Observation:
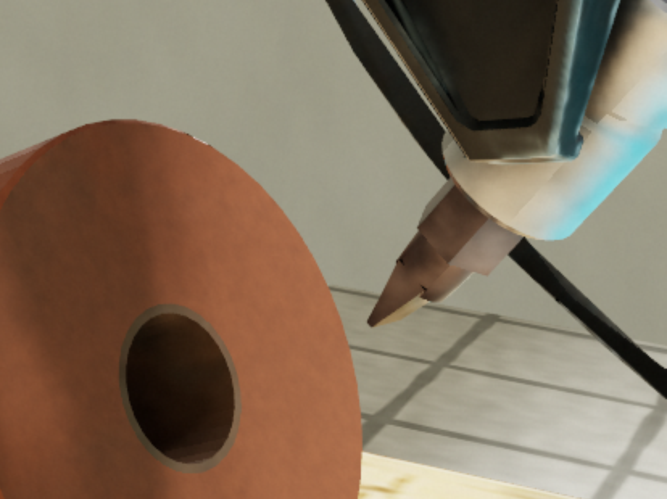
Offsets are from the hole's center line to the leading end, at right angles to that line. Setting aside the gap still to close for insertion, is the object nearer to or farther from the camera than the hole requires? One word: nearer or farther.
nearer
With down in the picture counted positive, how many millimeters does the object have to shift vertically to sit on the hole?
1.2 mm
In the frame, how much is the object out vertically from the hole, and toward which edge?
1.2 mm, toward the top edge
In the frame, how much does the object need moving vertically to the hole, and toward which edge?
1.2 mm, toward the bottom edge
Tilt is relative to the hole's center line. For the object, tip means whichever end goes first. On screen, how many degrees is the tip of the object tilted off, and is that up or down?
28.7°, down
